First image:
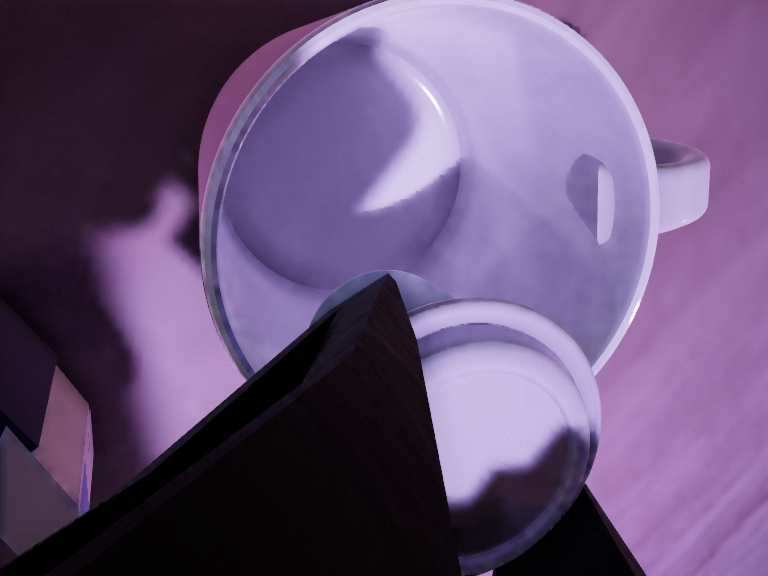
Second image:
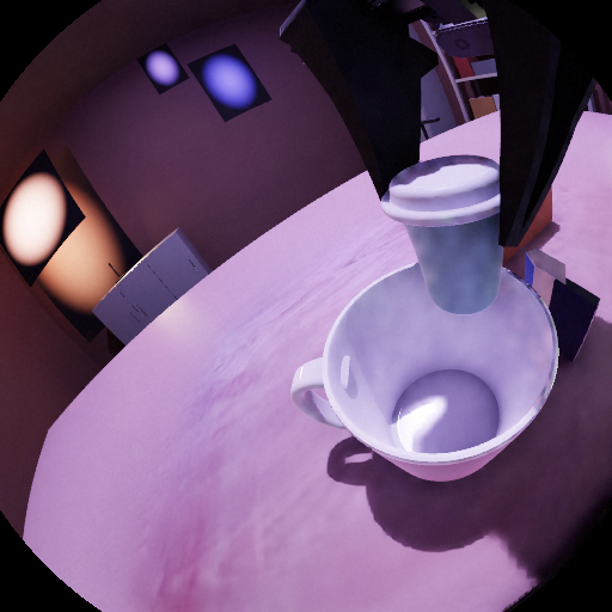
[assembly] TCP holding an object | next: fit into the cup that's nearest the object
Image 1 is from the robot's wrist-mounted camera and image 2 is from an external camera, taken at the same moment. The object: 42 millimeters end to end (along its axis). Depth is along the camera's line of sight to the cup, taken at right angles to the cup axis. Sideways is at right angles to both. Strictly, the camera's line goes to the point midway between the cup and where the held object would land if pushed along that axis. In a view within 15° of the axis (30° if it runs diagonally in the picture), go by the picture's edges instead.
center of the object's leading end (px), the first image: (378, 339)
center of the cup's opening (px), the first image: (450, 247)
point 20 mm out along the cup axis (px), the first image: (500, 284)
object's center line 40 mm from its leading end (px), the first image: (470, 462)
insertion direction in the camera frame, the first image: [-0.28, -0.30, 0.91]
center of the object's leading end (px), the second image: (464, 290)
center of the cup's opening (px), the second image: (436, 331)
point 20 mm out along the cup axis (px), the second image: (426, 281)
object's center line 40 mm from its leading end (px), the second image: (444, 175)
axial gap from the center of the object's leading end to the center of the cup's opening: 1.2 mm
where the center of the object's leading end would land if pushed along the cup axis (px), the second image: (464, 293)
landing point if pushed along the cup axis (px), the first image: (376, 337)
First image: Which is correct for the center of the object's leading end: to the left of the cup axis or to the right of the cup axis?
left
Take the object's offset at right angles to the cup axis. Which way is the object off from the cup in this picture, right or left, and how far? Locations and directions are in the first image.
Left, 12.5 mm
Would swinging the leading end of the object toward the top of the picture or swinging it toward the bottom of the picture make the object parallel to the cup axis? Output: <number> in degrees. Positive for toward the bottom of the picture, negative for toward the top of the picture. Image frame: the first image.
0
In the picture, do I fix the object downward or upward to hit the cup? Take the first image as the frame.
Fix it upward in the picture.
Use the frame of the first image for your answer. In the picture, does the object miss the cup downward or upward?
It misses downward in the picture.
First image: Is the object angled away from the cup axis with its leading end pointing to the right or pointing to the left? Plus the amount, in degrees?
0°
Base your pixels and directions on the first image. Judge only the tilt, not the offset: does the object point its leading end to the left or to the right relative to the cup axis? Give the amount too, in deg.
0°
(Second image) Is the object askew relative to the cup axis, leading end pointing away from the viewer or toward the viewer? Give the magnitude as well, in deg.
0°
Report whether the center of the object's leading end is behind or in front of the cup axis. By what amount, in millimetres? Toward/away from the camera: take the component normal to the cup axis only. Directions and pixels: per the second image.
behind, 15.3 mm
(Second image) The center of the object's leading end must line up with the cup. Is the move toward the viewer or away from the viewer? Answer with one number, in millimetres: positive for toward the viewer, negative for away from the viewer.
15.3
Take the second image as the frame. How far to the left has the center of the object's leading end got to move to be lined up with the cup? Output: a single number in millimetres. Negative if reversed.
11.1
